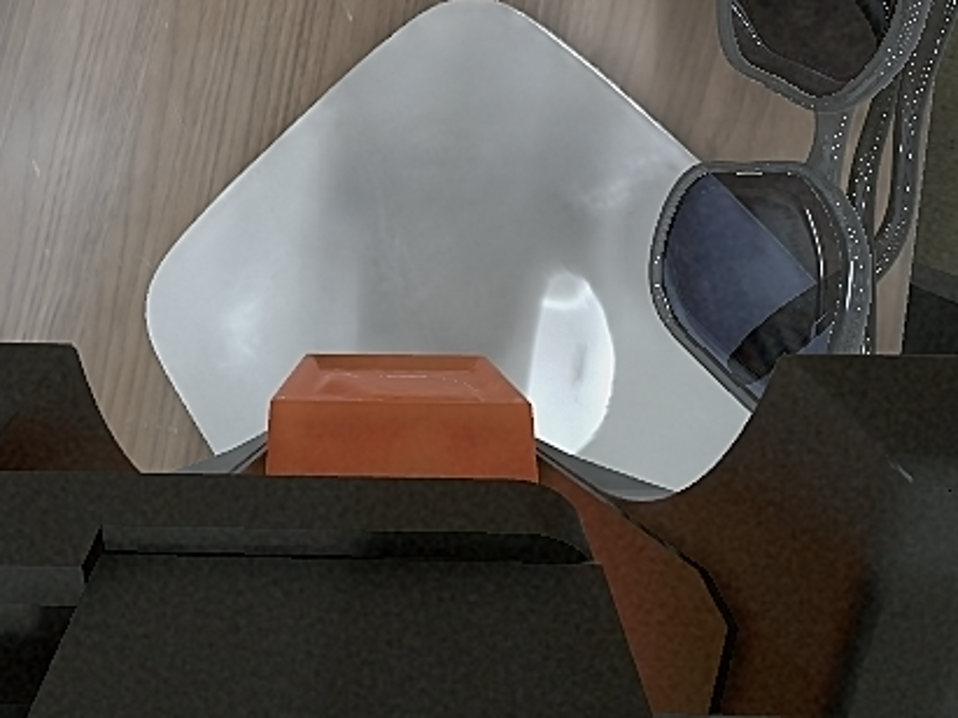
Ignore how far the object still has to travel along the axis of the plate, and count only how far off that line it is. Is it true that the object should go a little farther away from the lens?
No
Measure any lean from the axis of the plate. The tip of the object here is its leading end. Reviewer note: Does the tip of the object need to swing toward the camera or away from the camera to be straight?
The tip needs to swing 17° toward the camera.
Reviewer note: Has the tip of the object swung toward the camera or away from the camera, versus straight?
The tip has swung 17° away from the camera.
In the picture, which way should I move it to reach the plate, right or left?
right
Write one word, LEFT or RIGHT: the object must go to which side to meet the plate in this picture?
RIGHT
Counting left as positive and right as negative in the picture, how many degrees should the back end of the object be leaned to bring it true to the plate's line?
9°
